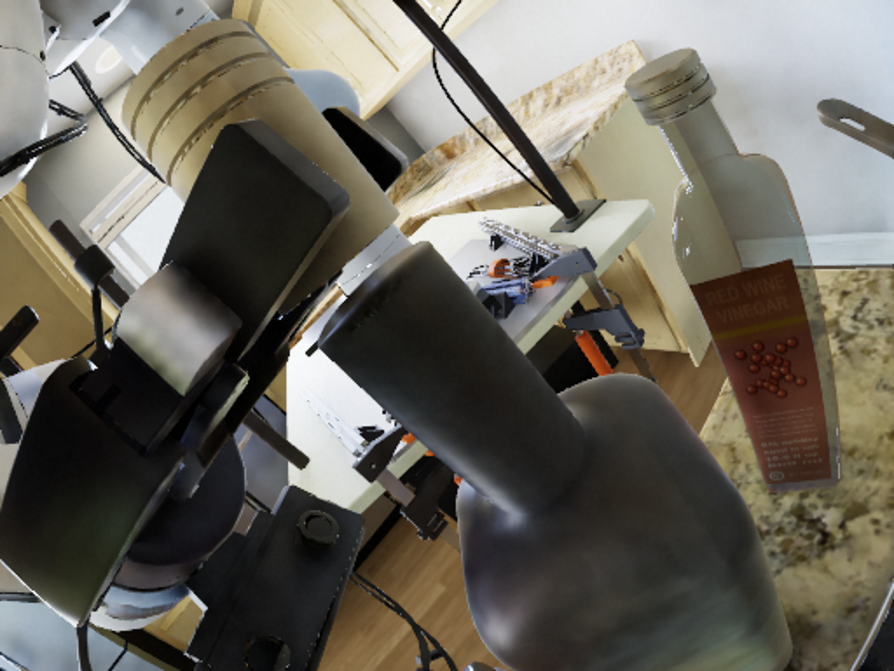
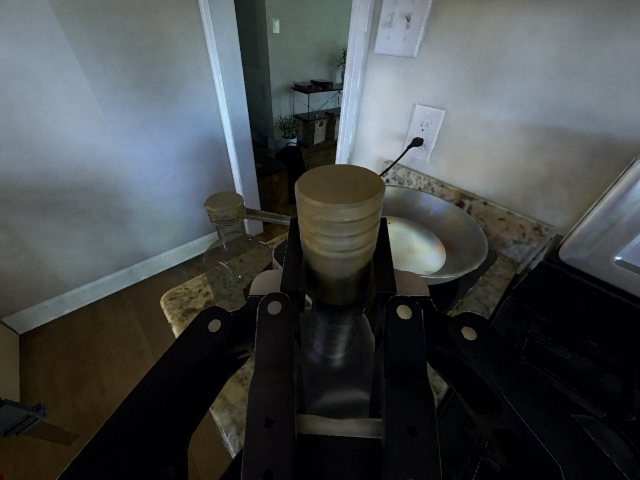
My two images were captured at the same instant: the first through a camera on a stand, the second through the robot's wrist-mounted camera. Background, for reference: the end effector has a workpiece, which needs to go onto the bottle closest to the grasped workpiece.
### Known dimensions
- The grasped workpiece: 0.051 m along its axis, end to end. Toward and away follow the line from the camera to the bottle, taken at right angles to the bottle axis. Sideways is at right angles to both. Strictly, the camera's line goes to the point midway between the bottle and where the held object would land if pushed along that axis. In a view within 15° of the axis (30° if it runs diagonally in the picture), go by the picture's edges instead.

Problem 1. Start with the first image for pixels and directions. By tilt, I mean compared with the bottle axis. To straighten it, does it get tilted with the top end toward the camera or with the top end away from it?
Top toward
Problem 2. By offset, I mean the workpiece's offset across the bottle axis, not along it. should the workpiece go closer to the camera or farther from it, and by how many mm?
closer to the camera, 3.7 mm
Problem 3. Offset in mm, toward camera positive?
-3.7 mm
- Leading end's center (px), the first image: (340, 264)
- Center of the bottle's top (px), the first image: (371, 292)
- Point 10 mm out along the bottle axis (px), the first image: (335, 253)
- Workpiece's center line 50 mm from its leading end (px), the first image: (186, 78)
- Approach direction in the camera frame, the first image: [0.62, 0.68, 0.39]
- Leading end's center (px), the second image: (337, 278)
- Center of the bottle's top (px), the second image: (341, 284)
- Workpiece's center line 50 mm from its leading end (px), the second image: (339, 184)
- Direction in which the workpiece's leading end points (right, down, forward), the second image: [0.03, 0.76, 0.65]
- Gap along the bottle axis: 7.5 mm
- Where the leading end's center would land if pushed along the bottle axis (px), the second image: (335, 288)
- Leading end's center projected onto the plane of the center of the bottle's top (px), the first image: (366, 291)
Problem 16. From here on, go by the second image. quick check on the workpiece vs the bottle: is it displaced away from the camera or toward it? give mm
toward the camera, 2.8 mm
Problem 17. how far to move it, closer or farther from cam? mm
farther, 2.8 mm
